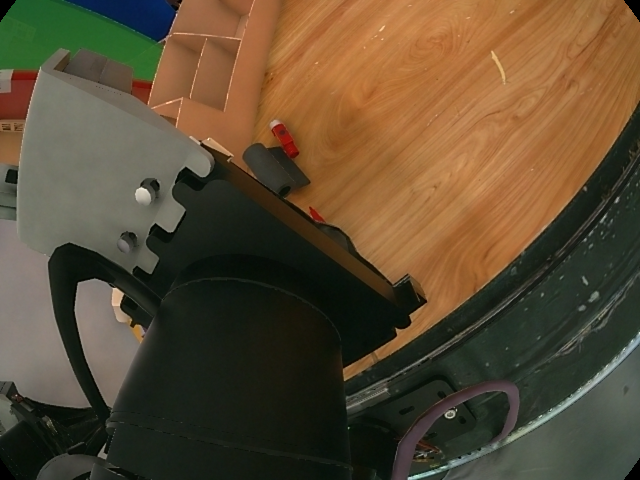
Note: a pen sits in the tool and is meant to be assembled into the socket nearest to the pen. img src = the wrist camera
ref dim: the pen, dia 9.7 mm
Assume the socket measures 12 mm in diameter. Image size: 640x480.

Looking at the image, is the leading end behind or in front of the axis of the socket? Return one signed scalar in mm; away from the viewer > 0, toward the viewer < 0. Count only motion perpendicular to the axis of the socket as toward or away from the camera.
-1.7
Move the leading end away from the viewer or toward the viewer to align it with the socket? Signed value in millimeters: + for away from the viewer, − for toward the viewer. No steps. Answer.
1.7
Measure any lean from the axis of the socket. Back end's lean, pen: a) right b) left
b
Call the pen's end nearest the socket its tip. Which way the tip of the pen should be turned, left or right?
It should be turned to the left.
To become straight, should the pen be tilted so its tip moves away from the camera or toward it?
It should be tilted so its tip moves toward the camera.
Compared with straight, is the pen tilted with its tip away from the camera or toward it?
It's tilted with its tip away from the camera.
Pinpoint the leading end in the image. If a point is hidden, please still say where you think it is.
(309,206)
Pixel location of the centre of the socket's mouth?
(284,191)
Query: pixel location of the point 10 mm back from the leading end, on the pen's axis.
(315,216)
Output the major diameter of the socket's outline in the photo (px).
15 px
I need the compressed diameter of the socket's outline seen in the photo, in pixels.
7 px
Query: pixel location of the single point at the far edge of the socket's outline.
(286,193)
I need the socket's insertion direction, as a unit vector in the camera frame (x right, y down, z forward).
[-0.61, -0.76, 0.22]
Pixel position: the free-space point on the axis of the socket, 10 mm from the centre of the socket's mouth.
(291,200)
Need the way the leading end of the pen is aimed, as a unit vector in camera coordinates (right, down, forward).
[-0.46, -0.76, 0.46]
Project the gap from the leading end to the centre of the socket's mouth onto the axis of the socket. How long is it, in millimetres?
23.7 mm
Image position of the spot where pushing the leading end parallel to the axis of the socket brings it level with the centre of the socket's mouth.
(291,184)
